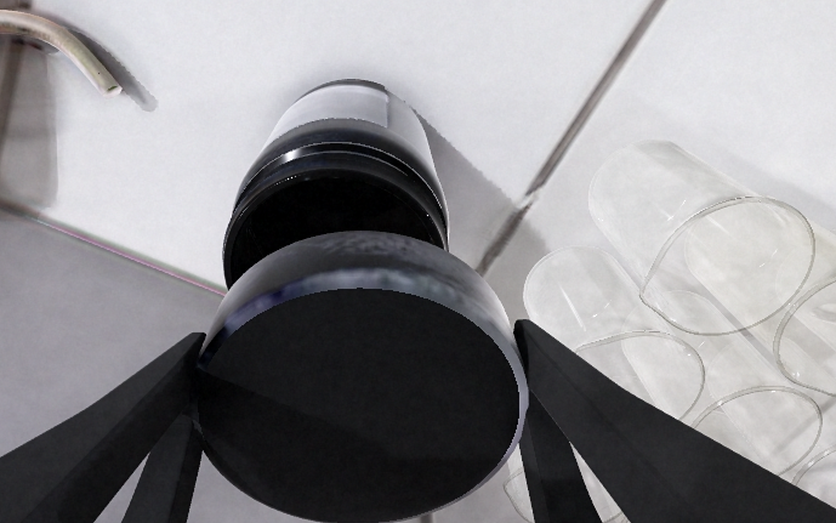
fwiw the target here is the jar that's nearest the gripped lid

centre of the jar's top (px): [335, 274]
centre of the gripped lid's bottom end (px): [361, 362]
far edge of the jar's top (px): [329, 364]
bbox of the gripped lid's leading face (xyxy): [209, 229, 511, 465]
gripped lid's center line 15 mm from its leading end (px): [360, 414]
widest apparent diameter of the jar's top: 224 px
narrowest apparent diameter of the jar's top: 193 px
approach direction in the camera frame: [-0.01, -0.44, 0.90]
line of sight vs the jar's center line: 31 degrees
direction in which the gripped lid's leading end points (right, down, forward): [-0.02, -0.47, 0.88]
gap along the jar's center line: 28.4 mm
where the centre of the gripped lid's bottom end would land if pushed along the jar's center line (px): [364, 291]
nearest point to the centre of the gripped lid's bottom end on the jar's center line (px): [326, 342]
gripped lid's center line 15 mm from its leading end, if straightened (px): [359, 412]
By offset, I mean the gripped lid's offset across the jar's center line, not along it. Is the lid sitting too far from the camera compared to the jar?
Yes
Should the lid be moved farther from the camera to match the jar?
No
